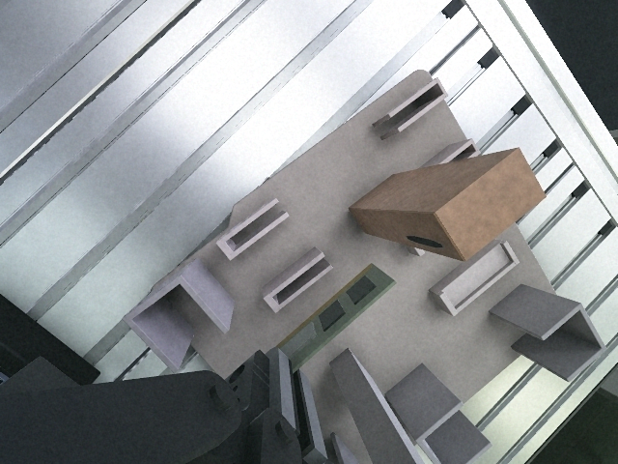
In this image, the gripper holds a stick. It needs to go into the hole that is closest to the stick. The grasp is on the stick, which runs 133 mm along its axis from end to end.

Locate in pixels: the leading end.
(383, 271)
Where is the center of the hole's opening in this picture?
(422, 241)
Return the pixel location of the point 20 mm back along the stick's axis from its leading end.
(342, 306)
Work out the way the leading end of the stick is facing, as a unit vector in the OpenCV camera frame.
[0.75, -0.66, -0.01]
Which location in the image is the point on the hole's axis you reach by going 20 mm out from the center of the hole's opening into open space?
(382, 272)
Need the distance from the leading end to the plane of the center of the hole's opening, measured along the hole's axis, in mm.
20.4
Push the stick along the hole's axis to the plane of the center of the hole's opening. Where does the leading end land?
(425, 238)
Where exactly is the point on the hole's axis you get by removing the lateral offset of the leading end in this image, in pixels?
(381, 273)
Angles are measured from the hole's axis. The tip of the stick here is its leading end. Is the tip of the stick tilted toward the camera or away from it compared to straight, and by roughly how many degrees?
Toward the camera, 6°
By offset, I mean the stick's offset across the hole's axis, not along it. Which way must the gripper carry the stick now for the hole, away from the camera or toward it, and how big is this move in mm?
Away from the camera, 3.8 mm.
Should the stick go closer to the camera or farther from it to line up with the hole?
Farther
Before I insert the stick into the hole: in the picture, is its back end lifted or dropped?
Dropped
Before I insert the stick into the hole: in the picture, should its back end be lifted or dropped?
Lifted
